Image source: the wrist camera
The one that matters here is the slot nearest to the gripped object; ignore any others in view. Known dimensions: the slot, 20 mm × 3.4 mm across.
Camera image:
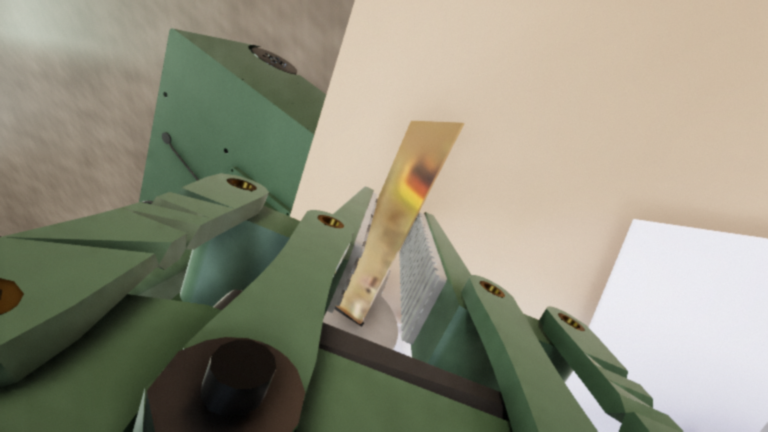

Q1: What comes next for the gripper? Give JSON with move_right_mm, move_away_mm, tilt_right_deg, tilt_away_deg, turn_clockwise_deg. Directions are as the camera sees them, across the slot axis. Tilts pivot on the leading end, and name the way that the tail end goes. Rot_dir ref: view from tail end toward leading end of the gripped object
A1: {"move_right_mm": 0.3, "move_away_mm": 0.0, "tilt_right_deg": 1, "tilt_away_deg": -6, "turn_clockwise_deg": -11}
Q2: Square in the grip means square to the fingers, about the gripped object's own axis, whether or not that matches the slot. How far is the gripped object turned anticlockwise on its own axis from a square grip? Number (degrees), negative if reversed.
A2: -26
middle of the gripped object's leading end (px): (347, 313)
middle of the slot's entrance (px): (347, 314)
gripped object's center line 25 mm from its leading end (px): (364, 276)
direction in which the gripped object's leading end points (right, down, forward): [-0.38, 0.85, 0.36]
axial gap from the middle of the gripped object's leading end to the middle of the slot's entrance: 0.7 mm
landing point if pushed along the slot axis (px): (346, 314)
